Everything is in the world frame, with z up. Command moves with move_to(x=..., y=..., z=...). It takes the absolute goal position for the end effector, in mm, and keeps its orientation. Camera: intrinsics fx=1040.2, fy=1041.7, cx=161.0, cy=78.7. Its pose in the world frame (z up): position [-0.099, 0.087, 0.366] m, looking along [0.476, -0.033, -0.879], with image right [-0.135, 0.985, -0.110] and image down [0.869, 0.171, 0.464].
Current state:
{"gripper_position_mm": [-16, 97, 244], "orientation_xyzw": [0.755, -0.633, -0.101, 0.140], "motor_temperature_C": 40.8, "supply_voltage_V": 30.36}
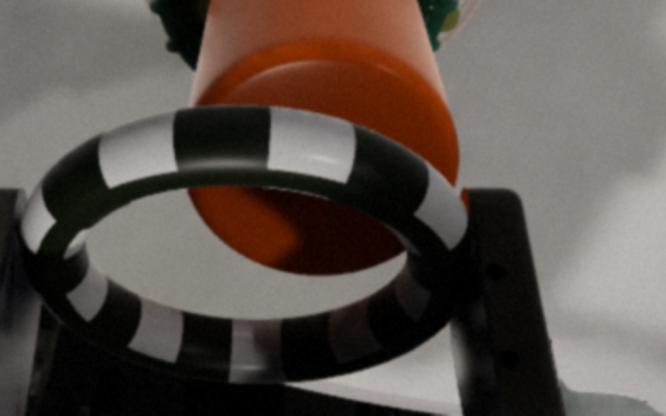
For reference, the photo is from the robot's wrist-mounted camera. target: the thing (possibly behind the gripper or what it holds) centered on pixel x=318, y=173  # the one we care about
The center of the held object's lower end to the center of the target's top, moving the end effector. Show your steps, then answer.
Now at [-16, 97, 244]
Move by [-4, 10, -12]
x: -16 - 4 = -20
y: 97 + 10 = 107
z: 244 - 12 = 232
Final answer: move_to(x=-20, y=107, z=232)
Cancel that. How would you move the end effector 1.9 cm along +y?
move_to(x=-16, y=116, z=244)
